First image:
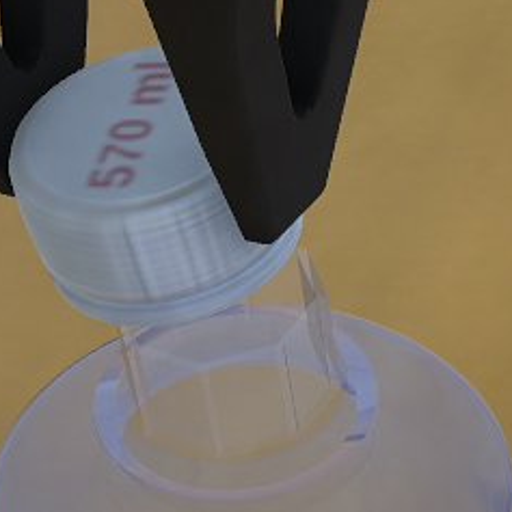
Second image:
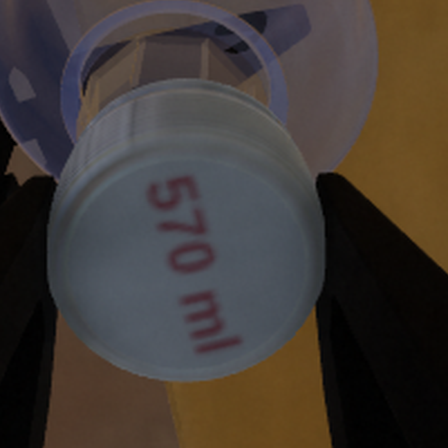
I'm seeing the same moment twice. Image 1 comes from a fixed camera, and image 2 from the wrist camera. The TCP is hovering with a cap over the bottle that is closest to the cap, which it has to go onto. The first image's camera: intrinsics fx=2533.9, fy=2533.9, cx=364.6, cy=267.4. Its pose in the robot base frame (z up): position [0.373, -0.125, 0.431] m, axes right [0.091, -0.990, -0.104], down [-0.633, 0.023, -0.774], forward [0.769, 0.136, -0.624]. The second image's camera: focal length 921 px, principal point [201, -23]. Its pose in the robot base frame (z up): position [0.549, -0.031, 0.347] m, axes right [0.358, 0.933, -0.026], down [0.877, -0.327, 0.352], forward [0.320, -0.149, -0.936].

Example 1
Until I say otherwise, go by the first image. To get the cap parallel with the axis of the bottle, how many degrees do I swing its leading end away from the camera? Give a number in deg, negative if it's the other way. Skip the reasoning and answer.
-2

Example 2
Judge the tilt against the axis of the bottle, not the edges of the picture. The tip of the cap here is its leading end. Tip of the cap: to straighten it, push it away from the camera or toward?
Toward

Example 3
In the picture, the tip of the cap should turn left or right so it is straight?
left

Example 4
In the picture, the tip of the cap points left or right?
right
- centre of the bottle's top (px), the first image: [218, 297]
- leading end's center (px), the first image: [177, 239]
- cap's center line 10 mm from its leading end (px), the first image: [157, 177]
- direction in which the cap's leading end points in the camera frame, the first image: [0.19, 0.73, 0.66]
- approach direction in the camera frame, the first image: [0.10, 0.77, 0.62]
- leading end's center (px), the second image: [185, 188]
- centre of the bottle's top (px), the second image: [165, 160]
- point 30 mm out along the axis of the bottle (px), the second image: [149, 301]
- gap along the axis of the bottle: 9.9 mm
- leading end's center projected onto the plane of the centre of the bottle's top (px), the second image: [188, 149]
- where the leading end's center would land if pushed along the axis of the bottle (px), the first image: [189, 300]
